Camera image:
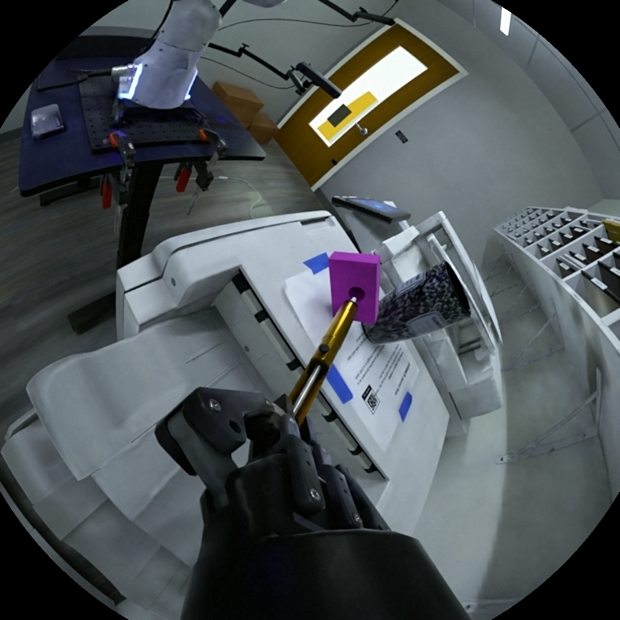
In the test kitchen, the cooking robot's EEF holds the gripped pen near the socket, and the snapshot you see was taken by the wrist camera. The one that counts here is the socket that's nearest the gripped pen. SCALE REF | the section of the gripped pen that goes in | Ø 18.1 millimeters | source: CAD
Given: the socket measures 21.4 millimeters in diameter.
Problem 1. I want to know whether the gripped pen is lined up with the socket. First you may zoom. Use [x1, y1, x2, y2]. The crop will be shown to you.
[300, 240, 400, 340]
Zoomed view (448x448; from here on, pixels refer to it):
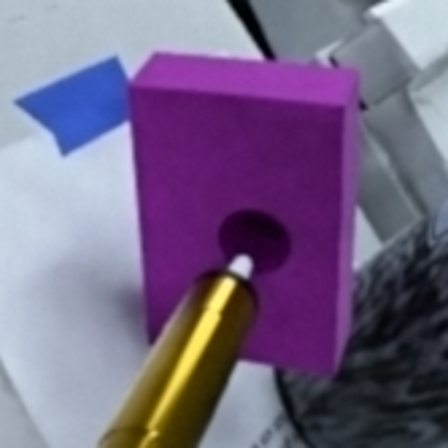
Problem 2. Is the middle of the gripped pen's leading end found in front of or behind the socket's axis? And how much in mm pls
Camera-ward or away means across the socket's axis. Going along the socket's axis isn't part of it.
Behind, 0.1 mm
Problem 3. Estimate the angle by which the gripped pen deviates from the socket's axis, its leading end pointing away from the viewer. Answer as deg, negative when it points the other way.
6
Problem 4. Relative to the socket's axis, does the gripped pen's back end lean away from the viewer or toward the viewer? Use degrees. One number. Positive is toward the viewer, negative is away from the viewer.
6
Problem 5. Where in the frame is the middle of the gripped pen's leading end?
[243, 264]
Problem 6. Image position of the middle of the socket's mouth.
[254, 242]
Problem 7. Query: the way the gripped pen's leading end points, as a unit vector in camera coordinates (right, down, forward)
[0.38, -0.49, 0.78]
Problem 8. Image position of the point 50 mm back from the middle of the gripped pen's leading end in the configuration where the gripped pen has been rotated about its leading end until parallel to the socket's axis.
[186, 376]
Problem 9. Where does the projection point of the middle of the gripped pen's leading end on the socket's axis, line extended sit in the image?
[243, 263]
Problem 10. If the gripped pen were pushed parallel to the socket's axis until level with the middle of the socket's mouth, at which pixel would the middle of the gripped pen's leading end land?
[253, 242]
